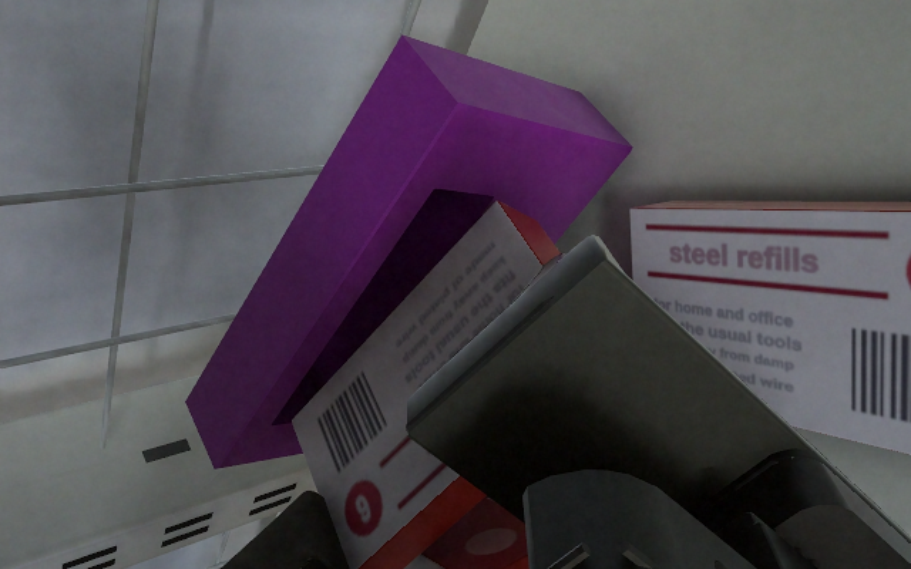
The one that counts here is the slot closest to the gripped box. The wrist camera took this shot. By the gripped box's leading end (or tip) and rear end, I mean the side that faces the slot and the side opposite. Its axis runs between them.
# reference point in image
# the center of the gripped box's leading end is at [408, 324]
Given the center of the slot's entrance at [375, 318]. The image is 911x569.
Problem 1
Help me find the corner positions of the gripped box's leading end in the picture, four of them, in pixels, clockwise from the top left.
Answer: [496, 198], [536, 219], [336, 426], [290, 420]
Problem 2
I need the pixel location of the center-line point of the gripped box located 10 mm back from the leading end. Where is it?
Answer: [427, 361]
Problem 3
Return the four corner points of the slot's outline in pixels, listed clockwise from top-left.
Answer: [434, 188], [494, 196], [330, 417], [270, 425]
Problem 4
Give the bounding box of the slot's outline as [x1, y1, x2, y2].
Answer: [270, 188, 494, 425]
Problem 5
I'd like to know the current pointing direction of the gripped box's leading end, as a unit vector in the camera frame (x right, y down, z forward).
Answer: [-0.41, -0.70, 0.58]
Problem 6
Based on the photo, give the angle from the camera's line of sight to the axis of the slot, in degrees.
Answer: 60.5°
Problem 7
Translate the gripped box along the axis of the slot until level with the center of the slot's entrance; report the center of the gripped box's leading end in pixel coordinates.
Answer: [397, 306]
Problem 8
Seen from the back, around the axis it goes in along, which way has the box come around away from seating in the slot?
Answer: Clockwise
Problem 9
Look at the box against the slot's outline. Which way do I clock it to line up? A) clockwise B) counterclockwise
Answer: B
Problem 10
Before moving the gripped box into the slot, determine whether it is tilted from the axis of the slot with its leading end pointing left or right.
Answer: right
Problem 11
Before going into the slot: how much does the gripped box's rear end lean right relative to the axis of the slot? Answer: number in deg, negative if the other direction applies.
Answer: -4.2
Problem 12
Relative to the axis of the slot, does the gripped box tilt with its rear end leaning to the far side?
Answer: no
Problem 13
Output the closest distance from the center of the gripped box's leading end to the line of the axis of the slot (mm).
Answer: 5.1 mm
